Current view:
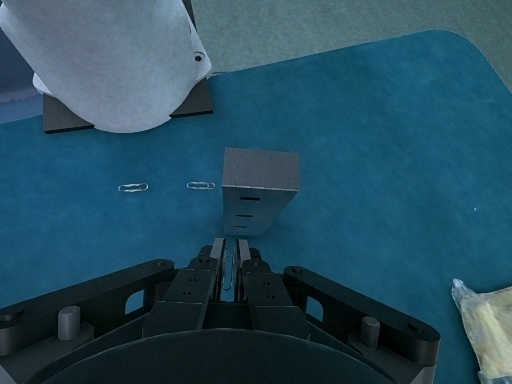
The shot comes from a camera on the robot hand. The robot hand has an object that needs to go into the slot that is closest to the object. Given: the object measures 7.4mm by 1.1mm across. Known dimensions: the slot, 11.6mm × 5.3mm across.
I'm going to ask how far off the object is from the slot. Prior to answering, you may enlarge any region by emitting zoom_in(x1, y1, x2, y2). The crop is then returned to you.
zoom_in(160, 180, 280, 300)
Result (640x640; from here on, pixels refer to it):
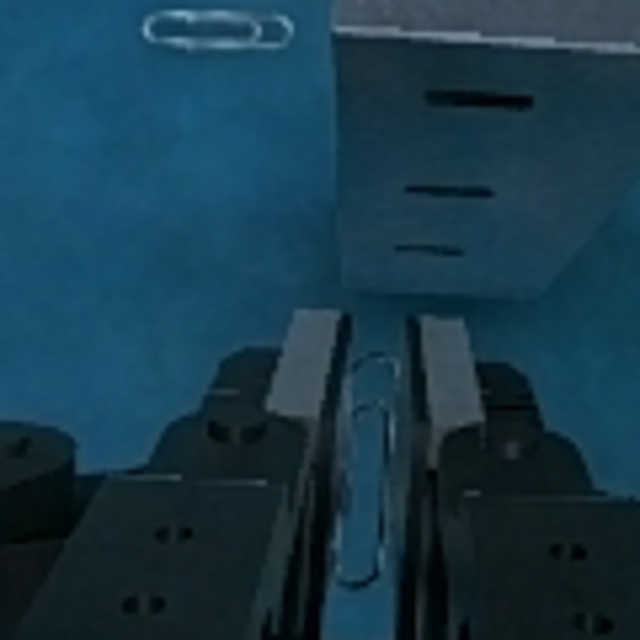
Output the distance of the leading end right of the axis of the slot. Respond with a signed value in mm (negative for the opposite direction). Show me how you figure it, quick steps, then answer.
Leading end at x=375, y=353, slot at x=449, y=191
Gap along the axis ≈ 20.7 mm
Pushed straight in, it lands at x=386, y=188
Its miss has a component of 63.2 px left
Scale that way ≈ 7.88 px/mm
Offset = 63.2 / 7.88 = 8.0 mm
Answer: -8.0
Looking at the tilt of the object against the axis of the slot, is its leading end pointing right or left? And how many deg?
0°
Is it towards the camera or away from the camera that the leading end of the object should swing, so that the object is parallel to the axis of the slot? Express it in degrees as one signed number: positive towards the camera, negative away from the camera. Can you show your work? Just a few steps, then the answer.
If it were straight, the object would be seen about 84° from end-on
It's seen about 69° from end-on
Its rear end leans 84 - 69 = 15° towards the camera, so its leading end points away from the camera
Answer: 15
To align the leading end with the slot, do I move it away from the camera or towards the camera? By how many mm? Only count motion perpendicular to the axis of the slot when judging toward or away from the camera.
Unclear from this view: probably between 6.0 mm towards and 7.0 mm away. I'd look again from closer, or from another side.
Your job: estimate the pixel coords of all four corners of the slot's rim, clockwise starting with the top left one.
x=404, y=184, x=496, y=189, x=492, y=198, x=402, y=193
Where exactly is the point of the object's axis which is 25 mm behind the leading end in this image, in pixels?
x=361, y=563
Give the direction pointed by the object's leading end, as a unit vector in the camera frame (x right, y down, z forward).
[0.01, -0.84, 0.54]
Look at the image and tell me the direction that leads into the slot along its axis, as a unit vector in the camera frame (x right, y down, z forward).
[0.03, -0.95, 0.31]
